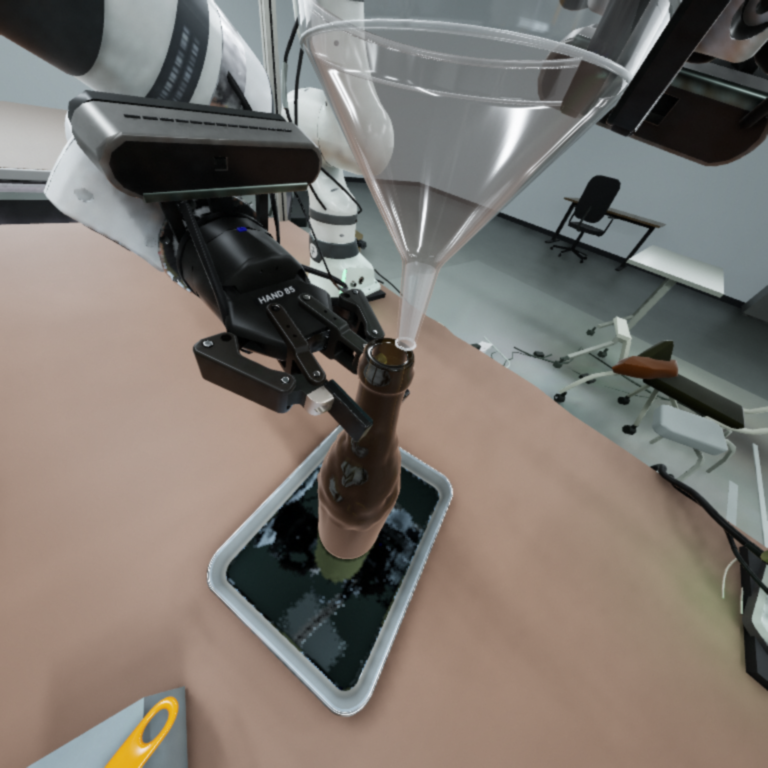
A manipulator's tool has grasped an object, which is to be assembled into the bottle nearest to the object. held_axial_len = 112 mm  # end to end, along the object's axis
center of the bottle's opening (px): (390, 352)
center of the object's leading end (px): (405, 344)
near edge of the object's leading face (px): (403, 351)
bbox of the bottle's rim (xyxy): [371, 341, 407, 364]
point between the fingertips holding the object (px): (629, 63)
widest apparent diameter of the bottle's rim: 36 px
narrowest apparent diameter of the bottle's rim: 22 px
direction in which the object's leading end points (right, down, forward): [-0.11, 0.72, 0.68]
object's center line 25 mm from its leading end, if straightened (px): (416, 304)
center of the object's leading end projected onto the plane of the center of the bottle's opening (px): (404, 348)

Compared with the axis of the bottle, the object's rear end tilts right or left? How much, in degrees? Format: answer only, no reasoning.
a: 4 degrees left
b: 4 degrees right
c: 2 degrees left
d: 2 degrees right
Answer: a

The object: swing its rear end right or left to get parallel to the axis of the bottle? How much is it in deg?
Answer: 4 degrees right

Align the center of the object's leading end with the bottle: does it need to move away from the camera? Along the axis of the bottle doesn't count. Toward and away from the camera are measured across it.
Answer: no

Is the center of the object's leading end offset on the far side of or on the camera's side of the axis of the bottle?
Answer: far side

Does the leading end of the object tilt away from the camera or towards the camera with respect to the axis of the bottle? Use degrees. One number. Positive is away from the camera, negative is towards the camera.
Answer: -1
